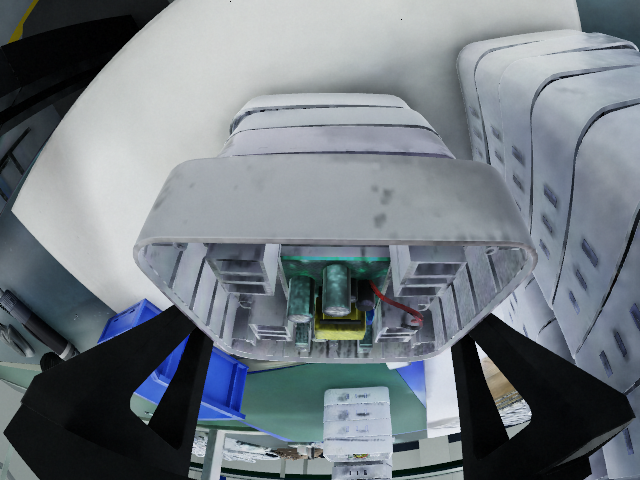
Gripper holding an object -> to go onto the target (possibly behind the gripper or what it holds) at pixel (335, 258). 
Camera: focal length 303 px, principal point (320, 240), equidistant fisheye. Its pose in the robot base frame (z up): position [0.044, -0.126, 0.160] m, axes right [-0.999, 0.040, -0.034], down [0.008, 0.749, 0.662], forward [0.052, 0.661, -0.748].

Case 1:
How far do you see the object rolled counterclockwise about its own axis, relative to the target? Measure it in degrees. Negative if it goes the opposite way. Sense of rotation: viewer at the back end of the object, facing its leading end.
-1
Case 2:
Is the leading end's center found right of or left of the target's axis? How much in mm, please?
Left, 0.1 mm
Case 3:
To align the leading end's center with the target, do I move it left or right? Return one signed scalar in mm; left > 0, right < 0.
-0.1
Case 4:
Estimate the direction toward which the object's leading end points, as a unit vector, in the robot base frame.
[-0.01, -0.22, -0.98]
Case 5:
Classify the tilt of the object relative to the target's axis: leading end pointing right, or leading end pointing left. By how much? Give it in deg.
Right, 1°
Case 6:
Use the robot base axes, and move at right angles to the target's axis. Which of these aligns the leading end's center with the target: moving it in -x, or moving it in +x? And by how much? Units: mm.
-x, 0.1 mm
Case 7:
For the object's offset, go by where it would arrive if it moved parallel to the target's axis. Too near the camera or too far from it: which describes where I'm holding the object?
Too near the camera.
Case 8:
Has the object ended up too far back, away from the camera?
No
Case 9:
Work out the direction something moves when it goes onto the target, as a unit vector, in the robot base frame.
[0.00, 0.00, -1.00]
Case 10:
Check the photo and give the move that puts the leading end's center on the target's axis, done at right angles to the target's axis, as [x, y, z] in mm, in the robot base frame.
[-0.1, 12.7, 0.0]
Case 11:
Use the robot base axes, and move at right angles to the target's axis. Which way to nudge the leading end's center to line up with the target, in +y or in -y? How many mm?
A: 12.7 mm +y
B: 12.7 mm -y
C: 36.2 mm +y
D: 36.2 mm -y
A
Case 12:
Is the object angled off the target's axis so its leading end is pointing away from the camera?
No
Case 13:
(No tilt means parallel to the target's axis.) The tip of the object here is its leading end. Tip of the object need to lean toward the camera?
No
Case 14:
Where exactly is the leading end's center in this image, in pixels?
(335, 262)
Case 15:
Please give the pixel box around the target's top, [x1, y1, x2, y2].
[193, 154, 475, 320]
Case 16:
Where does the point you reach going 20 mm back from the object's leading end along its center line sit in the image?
(334, 317)
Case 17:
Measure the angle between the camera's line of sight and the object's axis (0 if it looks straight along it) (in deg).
59°
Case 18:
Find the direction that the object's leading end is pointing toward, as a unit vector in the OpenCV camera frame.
[0.04, -0.81, 0.58]
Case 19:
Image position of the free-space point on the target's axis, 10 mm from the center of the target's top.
(335, 277)
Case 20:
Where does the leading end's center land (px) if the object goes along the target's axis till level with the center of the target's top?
(335, 235)
